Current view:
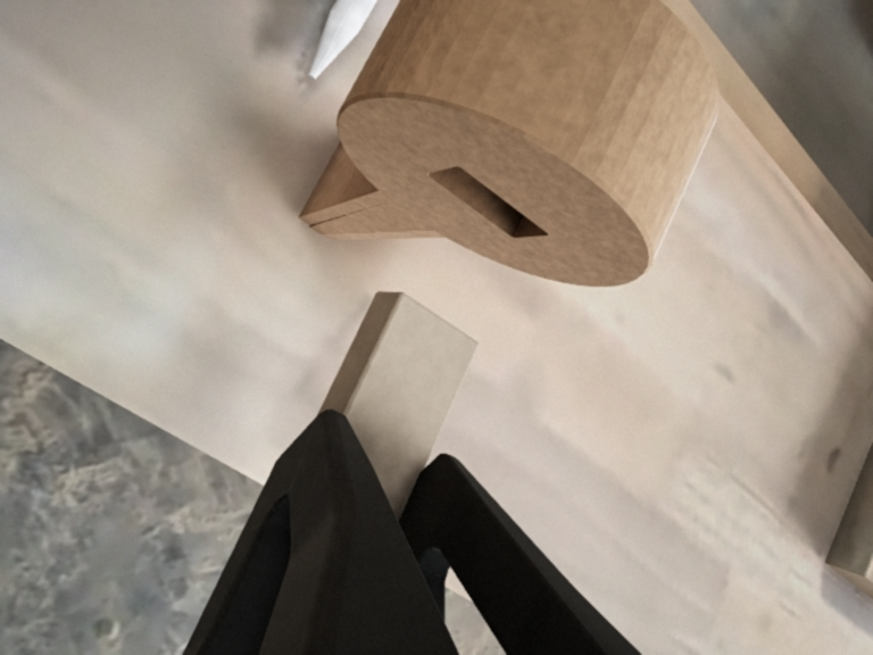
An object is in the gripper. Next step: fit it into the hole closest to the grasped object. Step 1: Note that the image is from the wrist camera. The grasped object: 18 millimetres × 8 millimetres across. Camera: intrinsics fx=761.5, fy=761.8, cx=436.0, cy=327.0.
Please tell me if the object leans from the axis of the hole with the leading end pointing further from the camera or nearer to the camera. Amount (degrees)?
further, 3°
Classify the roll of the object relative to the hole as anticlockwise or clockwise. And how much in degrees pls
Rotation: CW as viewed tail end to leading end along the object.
clockwise, 6°
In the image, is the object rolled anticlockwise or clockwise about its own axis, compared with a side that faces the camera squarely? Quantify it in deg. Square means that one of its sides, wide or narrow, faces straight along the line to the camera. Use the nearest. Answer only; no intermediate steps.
clockwise, 33°
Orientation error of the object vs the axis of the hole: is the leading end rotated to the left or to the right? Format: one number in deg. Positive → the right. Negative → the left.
-2
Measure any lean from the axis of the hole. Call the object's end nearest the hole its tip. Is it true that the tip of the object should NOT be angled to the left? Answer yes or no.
yes
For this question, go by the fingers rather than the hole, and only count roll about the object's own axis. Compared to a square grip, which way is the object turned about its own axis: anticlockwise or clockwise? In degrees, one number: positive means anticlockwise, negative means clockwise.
-7
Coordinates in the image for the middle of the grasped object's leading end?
[429, 316]
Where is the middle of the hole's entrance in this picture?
[487, 204]
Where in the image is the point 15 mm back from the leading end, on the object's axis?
[391, 398]
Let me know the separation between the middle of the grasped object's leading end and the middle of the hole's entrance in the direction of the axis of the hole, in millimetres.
22 mm
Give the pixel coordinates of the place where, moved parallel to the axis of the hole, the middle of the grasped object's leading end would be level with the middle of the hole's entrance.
[485, 204]
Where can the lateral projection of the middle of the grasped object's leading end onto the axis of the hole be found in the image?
[431, 317]
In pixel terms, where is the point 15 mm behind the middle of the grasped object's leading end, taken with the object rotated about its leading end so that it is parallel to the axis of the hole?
[388, 398]
